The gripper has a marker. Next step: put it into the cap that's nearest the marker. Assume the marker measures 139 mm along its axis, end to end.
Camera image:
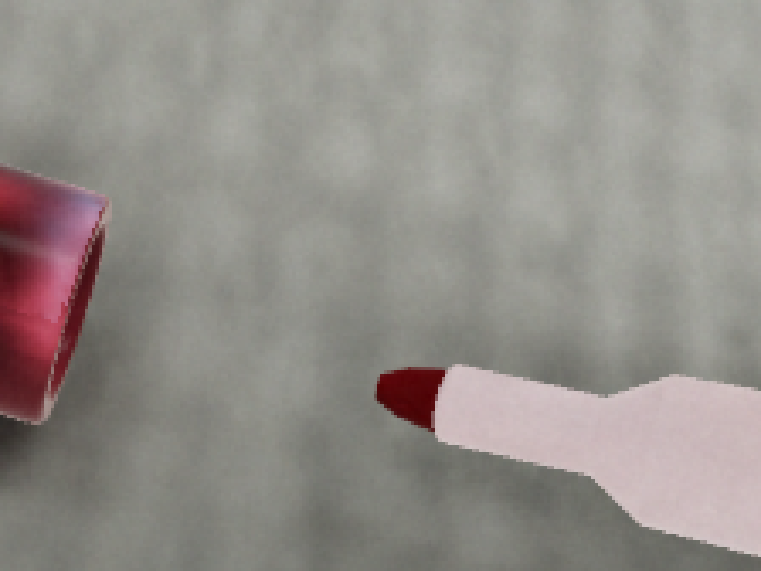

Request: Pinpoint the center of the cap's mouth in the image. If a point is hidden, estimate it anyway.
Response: (77,312)
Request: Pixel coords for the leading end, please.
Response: (380,387)
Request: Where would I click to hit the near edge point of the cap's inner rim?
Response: (70,310)
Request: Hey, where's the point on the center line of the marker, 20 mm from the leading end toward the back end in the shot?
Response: (673,453)
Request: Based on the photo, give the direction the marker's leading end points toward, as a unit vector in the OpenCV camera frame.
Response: [-0.97, -0.22, 0.10]
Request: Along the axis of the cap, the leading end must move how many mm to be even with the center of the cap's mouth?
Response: 19.7 mm
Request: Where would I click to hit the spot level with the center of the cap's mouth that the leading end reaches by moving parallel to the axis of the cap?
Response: (78,293)
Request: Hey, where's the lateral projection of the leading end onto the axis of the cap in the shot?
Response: (370,402)
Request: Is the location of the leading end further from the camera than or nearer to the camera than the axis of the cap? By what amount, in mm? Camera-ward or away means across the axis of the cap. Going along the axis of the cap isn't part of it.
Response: Can't tell exactly from this view: somewhere between 13.0 mm nearer and 1.0 mm nearer. I'd look again from closer, or from another side.
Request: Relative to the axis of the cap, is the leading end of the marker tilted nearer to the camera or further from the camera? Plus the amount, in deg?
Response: Further, 21°
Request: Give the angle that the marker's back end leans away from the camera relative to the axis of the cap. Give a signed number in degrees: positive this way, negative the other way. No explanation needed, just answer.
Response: -21
